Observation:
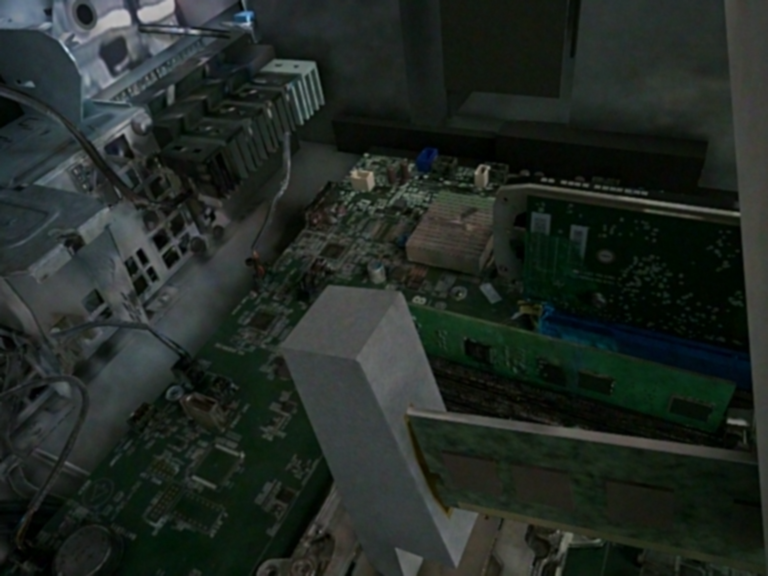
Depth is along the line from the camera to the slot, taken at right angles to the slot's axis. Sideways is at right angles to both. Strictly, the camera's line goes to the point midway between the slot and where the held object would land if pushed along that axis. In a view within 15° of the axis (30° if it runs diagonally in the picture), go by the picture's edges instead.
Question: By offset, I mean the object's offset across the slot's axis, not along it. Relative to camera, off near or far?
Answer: Near

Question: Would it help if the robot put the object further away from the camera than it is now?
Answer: Yes

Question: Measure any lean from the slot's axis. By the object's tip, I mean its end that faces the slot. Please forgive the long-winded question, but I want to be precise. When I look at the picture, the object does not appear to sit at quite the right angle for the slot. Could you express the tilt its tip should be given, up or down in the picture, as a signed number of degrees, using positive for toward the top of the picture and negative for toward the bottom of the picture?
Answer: +4°

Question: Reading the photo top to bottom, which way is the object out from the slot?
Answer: Toward the top

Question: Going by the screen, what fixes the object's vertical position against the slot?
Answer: Bring it lower

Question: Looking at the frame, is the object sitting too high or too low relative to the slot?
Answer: Too high

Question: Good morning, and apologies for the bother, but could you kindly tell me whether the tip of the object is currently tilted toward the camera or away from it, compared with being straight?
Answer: Toward
